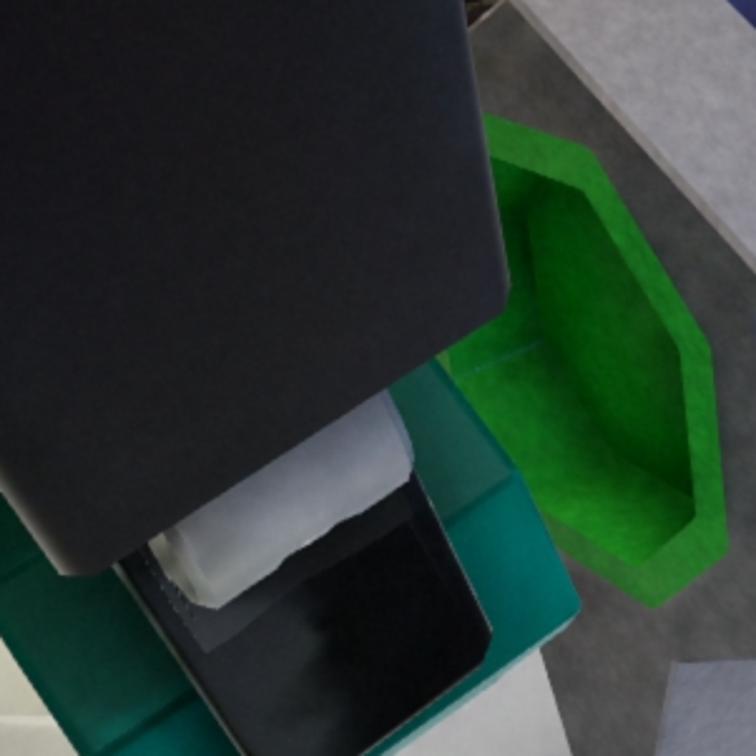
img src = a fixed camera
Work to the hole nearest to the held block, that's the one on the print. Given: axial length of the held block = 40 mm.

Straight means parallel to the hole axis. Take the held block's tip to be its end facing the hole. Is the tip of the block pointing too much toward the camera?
Yes

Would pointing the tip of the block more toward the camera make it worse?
Yes

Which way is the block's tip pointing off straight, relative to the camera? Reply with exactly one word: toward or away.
toward

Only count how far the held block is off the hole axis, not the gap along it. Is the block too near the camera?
No

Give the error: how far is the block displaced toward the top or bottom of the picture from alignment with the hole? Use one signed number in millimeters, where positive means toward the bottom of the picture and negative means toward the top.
+3.6 mm

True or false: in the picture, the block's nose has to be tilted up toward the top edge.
False

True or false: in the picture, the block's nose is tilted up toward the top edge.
True
